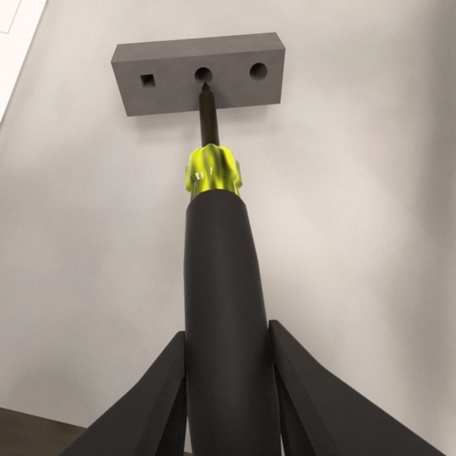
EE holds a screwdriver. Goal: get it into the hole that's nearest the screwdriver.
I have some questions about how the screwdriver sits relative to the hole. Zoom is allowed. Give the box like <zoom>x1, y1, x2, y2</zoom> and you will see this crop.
<zoom>160, 30, 260, 130</zoom>
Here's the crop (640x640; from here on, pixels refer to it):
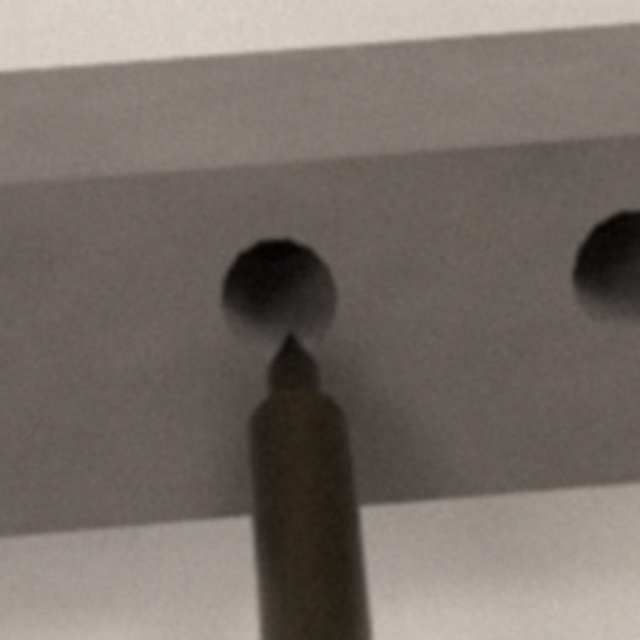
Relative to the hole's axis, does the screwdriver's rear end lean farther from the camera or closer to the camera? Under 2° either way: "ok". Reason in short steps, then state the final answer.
If it were straight, the screwdriver would be seen about 23° from end-on
It's seen about 33° from end-on
Its rear end leans 33 - 23 = 10° farther from the camera, so its leading end points closer to the camera
=> farther
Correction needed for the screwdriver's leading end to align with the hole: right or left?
left
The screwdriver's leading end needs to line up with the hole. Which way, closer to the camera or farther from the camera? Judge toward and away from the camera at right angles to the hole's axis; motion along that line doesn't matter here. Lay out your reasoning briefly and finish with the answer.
Leading end at [289, 330], hole at [279, 299]
Gap along the axis ≈ 1.3 mm
Pushed straight in, it lands at [289, 324]
Its miss has a component of 25.4 px farther from the camera
Scale that way ≈ 11.31 px/mm
Offset = 25.4 / 11.31 = 2.2 mm
=> closer
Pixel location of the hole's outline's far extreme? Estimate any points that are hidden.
[286, 359]
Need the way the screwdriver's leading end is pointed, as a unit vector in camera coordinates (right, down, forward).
[-0.09, -0.85, 0.52]
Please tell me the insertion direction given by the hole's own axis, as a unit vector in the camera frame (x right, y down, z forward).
[-0.10, -0.75, 0.66]
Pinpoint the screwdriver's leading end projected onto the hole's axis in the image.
[280, 305]
